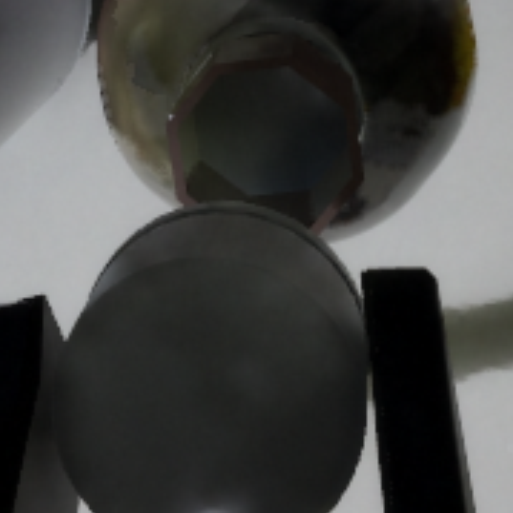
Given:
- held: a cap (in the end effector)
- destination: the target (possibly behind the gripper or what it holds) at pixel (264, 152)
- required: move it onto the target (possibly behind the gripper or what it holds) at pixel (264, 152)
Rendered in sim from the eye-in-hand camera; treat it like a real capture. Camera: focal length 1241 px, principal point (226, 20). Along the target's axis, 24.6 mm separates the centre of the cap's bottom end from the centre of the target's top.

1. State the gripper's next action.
Tilt the cap's rear end 4° away from the viewer, pivoting on its leading end. Move the cap 14.5 mm toward the viewer. Then push it straight on.
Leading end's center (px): (226, 340)
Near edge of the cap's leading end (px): (254, 203)
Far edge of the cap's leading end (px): (198, 474)
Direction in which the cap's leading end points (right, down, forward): [0.08, -0.10, 0.99]
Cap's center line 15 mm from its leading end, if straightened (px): (212, 405)
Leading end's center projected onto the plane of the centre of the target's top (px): (242, 260)
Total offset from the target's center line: 14.5 mm
